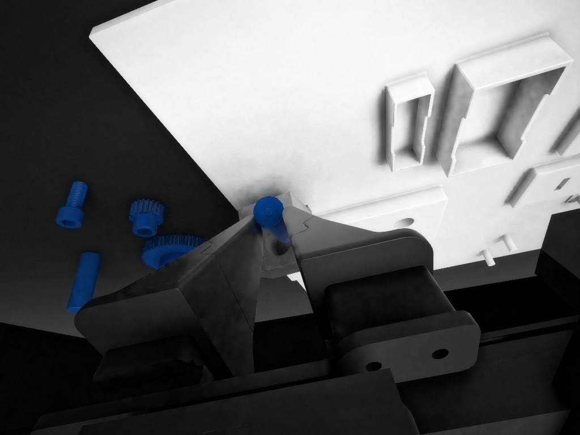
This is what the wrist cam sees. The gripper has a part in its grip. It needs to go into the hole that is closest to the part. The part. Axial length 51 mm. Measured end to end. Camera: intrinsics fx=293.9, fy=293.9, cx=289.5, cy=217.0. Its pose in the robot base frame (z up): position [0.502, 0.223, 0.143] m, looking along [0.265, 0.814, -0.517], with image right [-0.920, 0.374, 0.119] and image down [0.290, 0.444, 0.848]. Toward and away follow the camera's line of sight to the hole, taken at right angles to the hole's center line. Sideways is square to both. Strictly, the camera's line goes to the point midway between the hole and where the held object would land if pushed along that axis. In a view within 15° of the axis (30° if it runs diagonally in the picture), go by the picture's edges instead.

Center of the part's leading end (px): (285, 231)
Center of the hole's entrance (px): (277, 241)
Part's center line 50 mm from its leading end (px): (268, 211)
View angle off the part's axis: 13.6 degrees
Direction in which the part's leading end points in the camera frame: [0.14, 0.23, 0.96]
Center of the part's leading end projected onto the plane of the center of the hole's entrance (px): (286, 231)
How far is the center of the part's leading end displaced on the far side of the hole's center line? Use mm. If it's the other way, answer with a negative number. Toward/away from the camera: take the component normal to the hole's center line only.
-2
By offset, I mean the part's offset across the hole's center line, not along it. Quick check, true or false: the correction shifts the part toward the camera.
False
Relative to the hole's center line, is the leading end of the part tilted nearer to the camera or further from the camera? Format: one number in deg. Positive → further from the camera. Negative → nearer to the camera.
11.2
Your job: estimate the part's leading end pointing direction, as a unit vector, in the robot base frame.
[0.20, 0.94, -0.29]
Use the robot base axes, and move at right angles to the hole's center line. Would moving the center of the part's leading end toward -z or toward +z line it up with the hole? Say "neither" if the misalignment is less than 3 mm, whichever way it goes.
+z
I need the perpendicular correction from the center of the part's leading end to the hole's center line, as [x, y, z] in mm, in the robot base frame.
[6.6, 1.0, 4.3]
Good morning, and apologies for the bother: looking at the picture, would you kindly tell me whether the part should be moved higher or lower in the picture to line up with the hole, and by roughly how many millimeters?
Lower, by 8 mm
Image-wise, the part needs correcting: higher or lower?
Lower
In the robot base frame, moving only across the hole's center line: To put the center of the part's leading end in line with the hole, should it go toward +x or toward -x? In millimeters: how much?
+x, 7 mm
